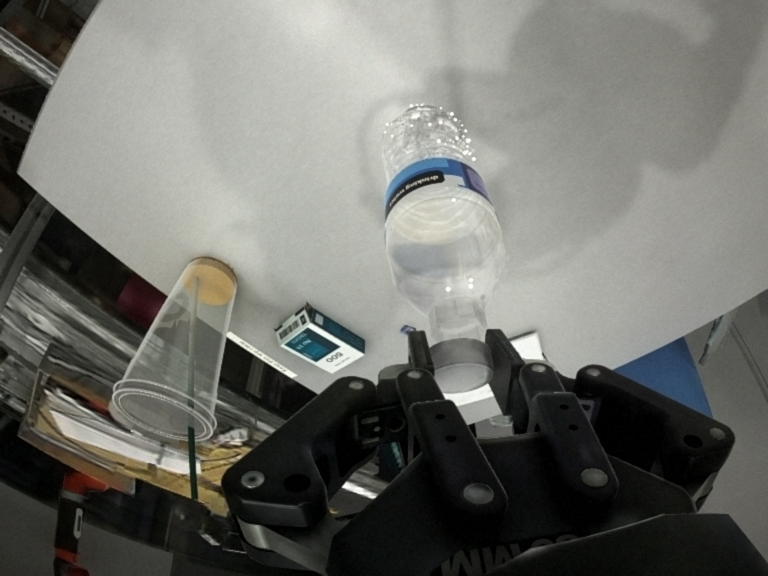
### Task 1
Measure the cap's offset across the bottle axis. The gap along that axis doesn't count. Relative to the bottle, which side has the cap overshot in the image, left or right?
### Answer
Left

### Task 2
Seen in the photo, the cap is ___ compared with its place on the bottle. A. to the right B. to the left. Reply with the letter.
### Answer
B

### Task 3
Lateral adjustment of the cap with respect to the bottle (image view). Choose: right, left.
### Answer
Right

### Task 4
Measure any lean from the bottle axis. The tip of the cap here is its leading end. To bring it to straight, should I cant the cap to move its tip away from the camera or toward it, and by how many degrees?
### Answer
Tip away from the camera, 6°

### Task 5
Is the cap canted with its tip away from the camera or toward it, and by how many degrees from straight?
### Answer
Tip toward the camera, 6°

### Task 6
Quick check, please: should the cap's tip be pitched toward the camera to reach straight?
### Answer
No

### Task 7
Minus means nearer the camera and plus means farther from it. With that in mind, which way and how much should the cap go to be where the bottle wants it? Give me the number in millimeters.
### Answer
-6.3 mm

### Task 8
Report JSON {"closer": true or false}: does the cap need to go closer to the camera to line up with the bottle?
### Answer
{"closer": true}
